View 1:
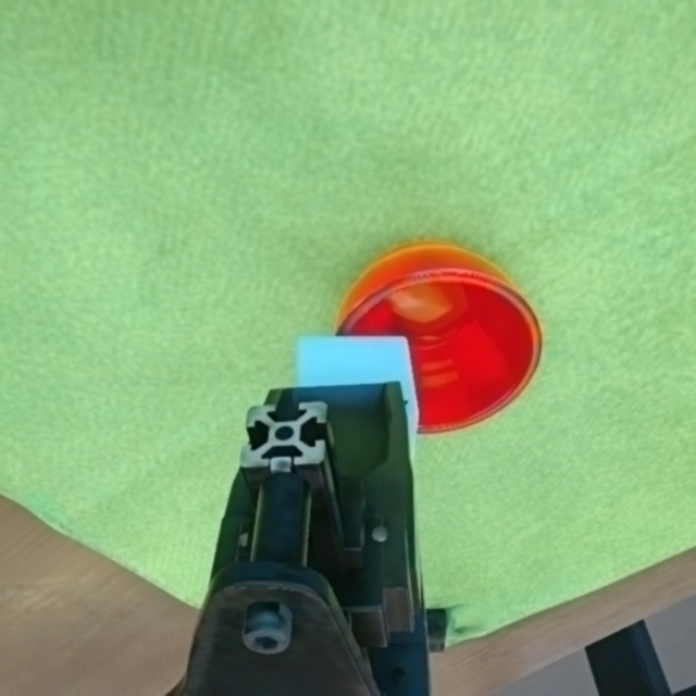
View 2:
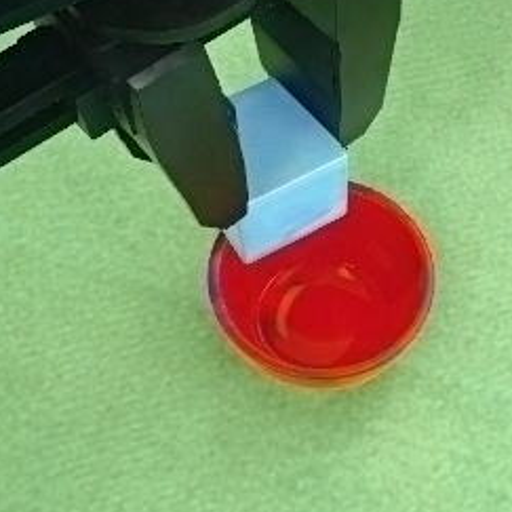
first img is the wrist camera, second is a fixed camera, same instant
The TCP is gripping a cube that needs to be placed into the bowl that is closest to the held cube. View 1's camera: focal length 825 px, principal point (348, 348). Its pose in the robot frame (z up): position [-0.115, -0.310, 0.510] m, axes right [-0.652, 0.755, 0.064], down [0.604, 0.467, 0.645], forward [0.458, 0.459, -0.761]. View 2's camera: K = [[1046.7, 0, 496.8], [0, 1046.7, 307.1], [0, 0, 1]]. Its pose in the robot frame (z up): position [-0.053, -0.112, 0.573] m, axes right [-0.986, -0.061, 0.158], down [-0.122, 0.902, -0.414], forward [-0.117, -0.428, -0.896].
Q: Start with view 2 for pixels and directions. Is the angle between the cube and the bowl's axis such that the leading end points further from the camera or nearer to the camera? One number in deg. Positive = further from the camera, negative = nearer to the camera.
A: 0
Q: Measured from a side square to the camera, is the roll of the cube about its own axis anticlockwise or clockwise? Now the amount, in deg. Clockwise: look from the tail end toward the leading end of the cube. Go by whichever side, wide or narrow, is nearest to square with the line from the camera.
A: 24° anticlockwise
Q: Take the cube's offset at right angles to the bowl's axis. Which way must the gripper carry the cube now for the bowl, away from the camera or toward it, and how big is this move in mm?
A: Toward the camera, 16.2 mm.
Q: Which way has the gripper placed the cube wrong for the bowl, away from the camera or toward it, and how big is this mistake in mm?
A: Away from the camera, 16.2 mm.
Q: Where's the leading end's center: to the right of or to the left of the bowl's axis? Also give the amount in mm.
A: 10.7 mm left
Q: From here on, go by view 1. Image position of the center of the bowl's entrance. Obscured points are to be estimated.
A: (436, 360)
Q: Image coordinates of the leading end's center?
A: (349, 376)
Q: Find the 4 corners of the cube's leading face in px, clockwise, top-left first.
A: (296, 333), (407, 333), (397, 415), (296, 415)
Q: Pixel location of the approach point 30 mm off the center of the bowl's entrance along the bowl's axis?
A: (458, 462)
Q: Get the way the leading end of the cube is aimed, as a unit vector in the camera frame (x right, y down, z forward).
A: [-0.05, -0.66, 0.75]
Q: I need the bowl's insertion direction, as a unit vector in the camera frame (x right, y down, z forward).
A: [-0.06, -0.65, 0.76]
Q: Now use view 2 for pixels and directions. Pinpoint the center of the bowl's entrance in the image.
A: (323, 273)
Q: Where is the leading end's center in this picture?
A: (269, 199)
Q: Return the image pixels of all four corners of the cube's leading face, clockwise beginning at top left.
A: (190, 183), (291, 135), (347, 214), (245, 267)
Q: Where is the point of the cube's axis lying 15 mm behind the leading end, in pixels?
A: (264, 160)
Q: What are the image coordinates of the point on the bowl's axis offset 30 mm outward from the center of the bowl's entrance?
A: (324, 201)
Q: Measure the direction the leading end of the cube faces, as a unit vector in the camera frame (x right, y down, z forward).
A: [-0.14, 0.42, 0.90]
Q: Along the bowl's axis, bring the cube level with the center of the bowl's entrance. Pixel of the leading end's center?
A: (269, 206)
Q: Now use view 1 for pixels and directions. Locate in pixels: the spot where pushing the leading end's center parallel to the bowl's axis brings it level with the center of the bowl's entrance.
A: (348, 367)
